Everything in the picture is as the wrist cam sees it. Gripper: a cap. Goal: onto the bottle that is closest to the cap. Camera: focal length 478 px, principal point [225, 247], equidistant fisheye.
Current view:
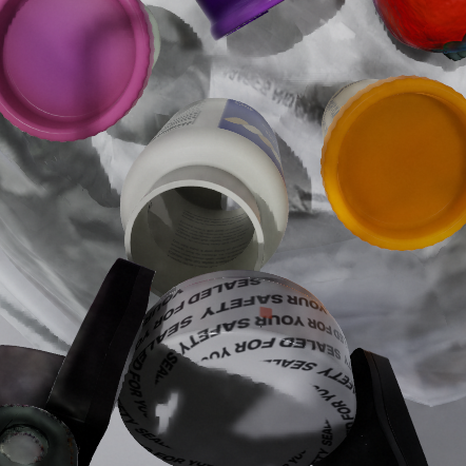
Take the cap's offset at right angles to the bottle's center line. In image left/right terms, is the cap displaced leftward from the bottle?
No

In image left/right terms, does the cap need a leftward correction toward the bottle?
Yes

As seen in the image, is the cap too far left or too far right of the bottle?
Too far right

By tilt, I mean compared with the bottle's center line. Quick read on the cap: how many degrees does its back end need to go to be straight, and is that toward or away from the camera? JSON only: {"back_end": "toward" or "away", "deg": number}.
{"back_end": "toward", "deg": 5}

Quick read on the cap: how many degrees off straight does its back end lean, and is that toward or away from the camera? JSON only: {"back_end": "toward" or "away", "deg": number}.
{"back_end": "away", "deg": 5}

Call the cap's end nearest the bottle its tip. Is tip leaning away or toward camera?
toward

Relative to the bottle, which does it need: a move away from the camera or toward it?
toward
